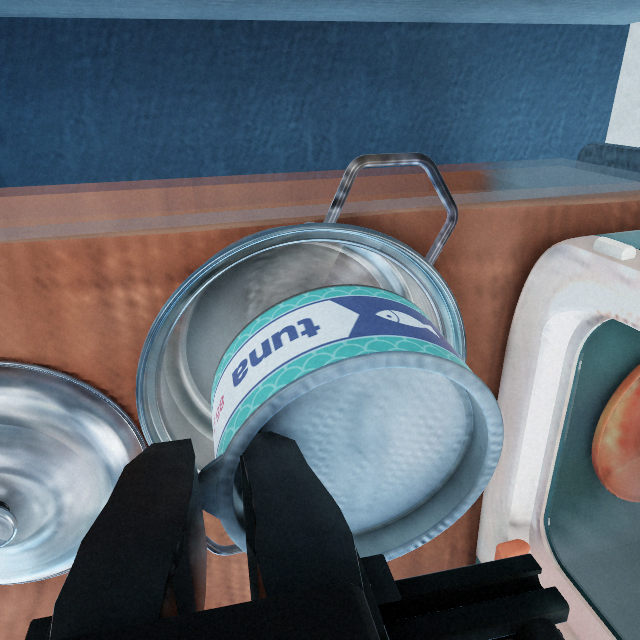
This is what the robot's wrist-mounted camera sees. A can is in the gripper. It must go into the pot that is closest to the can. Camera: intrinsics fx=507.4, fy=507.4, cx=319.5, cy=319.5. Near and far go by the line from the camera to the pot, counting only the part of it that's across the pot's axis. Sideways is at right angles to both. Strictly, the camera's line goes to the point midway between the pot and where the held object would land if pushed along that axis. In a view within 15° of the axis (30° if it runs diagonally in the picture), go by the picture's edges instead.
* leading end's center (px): (331, 389)
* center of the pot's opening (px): (314, 389)
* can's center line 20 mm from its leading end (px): (352, 440)
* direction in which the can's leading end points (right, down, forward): [-0.23, -0.49, 0.84]
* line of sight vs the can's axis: 40.7 degrees
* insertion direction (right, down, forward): [-0.24, -0.41, 0.88]
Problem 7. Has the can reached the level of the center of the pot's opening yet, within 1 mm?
no
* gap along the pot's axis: 13.4 mm
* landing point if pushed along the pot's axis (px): (319, 365)
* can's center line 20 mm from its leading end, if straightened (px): (353, 434)
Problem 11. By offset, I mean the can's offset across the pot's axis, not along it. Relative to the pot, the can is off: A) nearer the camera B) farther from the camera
A
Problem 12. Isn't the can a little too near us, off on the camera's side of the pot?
Yes
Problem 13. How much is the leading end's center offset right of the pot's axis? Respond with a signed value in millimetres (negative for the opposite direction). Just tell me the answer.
+4.5
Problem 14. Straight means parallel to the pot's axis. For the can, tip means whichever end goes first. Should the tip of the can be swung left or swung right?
It should be swung left.
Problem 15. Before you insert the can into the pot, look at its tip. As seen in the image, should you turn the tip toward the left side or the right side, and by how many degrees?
The left side, 2.6 degrees
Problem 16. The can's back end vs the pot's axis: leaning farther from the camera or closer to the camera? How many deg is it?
4.9 degrees farther
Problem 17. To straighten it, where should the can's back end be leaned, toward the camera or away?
It should be leaned toward the camera.
